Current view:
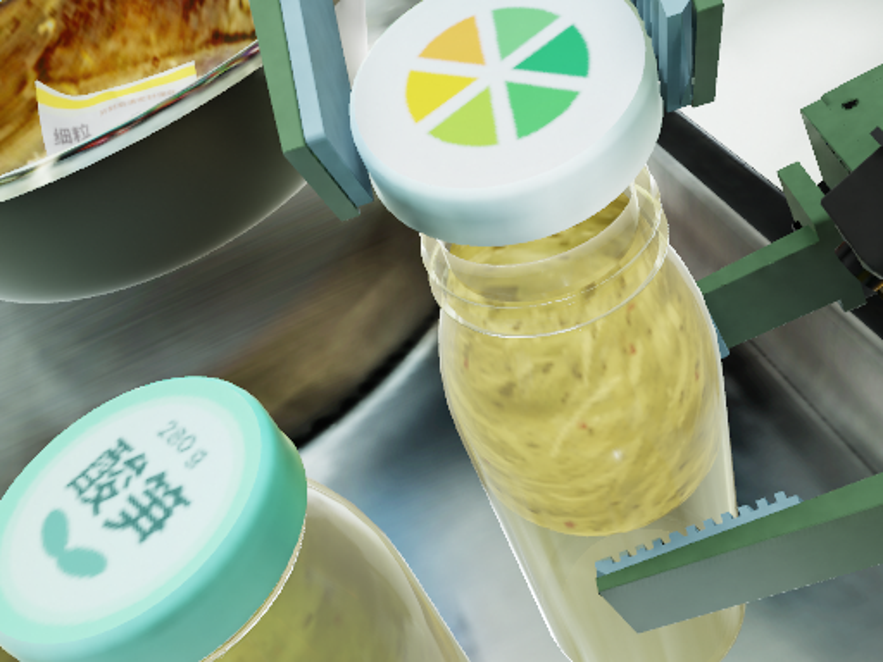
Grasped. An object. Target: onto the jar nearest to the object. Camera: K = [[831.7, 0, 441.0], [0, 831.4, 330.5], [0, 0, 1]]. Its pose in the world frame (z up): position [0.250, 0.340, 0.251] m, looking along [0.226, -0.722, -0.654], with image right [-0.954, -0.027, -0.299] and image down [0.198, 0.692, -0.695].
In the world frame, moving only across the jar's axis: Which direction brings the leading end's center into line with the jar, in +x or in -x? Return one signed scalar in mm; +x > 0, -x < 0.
0.1

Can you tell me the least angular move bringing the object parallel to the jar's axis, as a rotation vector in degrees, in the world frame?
[16, 2, 0]

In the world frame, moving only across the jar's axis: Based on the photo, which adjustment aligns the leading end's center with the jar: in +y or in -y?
-y

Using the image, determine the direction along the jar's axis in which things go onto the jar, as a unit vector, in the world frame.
[0.00, 0.00, -1.00]

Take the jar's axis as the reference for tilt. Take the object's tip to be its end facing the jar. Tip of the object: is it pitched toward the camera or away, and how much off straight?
Away, 16.5°

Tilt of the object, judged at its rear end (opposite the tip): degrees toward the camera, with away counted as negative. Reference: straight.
16.5°

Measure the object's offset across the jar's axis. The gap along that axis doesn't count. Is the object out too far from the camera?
No

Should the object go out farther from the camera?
Yes
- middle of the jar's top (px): (528,194)
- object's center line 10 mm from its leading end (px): (497,83)
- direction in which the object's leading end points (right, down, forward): [0.26, 0.48, 0.84]
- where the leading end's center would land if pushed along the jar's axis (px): (529,196)
